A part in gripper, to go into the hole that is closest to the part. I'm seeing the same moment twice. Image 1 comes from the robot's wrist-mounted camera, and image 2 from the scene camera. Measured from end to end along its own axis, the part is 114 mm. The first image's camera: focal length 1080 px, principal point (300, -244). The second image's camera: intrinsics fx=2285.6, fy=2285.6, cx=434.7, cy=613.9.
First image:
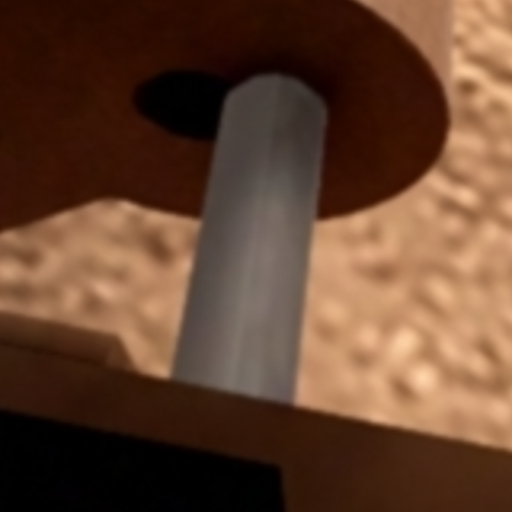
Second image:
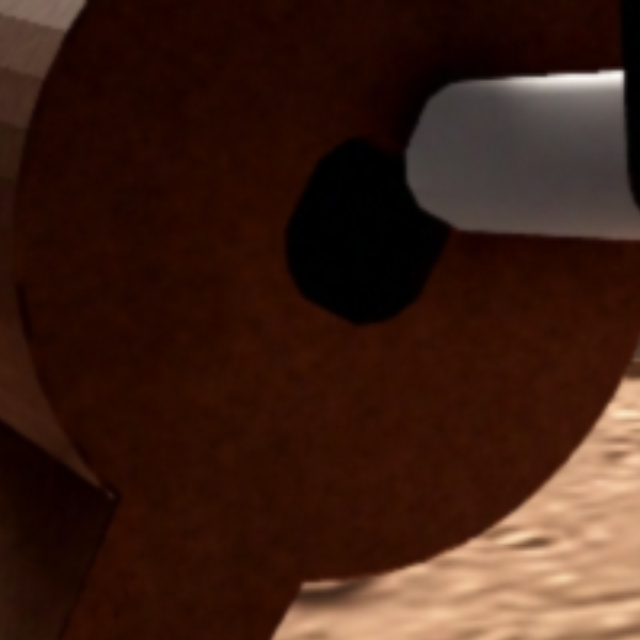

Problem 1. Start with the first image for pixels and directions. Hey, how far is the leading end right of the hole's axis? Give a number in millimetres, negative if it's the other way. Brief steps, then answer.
Leading end at (275, 108), hole at (195, 106)
Gap along the axis ≈ 1.0 mm
Pushed straight in, it lands at (276, 101)
Its miss has a component of 78.6 px right
Scale that way ≈ 8.0 px/mm
Offset = 78.6 / 8.0 = 9.8 mm
Answer: +9.8
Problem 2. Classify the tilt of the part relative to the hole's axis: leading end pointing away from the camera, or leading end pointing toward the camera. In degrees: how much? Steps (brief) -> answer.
Leading end at (275, 108)
30 mm back along its center line: (237, 355)
If it were straight, that would be at (231, 372)
The difference has a component of 15.0 px toward the camera
At about 3.62 px/mm, that's 15.0 / 3.62 = 4.1 mm
Its tail end leans asin(4.1 / 30) = 8° that way, so its leading end points away from the camera
Answer: Away, 8 deg
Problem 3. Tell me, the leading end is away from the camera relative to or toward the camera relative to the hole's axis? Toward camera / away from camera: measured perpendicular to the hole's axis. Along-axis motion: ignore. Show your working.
The first image: leading end at (275, 108), hole at (195, 106)
The second image: leading end at (467, 155), hole at (369, 230)
Let g be the gap along the axis, d the offset away from the first image's camera, and s the offset to the right in the first image
s ≈ 9.8 mm
In the first image it looks -1.7 mm out along the axis: 0.87 g + 0.49 d - 0.02 s = -1.7
In the second image it looks -9.0 mm across the axis (down is positive): 0.88 d - 0.48 s = -9.0
Solving: g = 1.0 mm, d = -4.9 mm
Answer: Toward
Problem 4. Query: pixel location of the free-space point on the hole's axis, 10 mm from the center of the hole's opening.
(178, 181)
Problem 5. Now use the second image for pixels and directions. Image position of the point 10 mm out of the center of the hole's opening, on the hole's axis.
(425, 250)
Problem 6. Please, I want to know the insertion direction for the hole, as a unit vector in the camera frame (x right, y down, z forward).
[-0.49, -0.30, 0.82]
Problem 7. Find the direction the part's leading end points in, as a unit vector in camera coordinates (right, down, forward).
[-0.47, -0.17, 0.86]
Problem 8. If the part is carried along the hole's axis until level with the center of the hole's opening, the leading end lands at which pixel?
(462, 154)
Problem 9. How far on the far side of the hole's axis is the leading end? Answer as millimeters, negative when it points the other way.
+6.7
